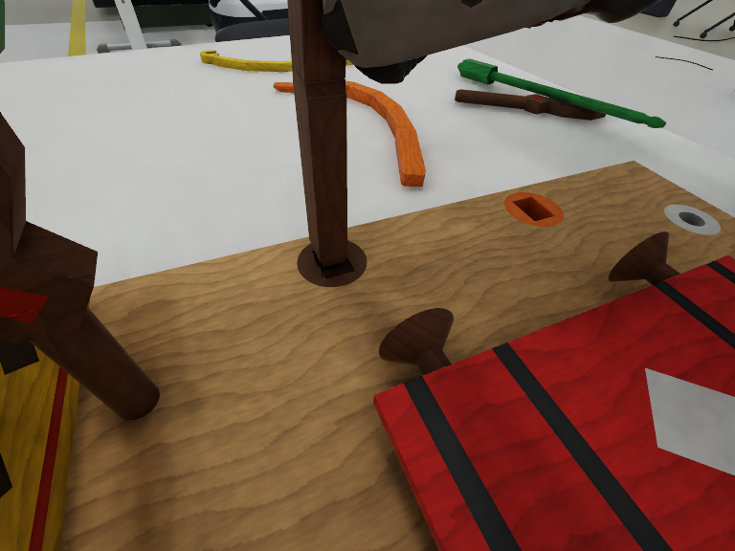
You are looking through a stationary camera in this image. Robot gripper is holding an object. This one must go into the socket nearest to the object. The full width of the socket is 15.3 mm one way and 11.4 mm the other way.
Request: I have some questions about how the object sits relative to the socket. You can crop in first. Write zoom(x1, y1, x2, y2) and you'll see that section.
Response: zoom(250, 130, 450, 330)
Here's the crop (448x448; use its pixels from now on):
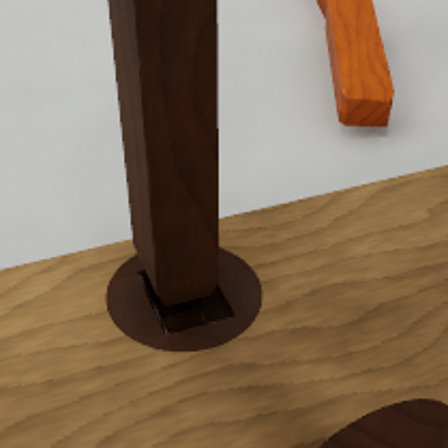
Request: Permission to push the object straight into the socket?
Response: Not yet. Shift the object 1.4 mm to the right and 1.4 mm nearer to the camera. Then push it straight in.
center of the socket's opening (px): (184, 293)
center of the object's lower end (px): (176, 279)
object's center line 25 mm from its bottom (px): (169, 159)
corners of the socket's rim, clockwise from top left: (139, 272), (201, 257), (231, 315), (166, 332)
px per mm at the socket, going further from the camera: 3.9
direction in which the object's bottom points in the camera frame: [-0.04, 0.70, 0.71]
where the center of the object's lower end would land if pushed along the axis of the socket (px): (176, 288)
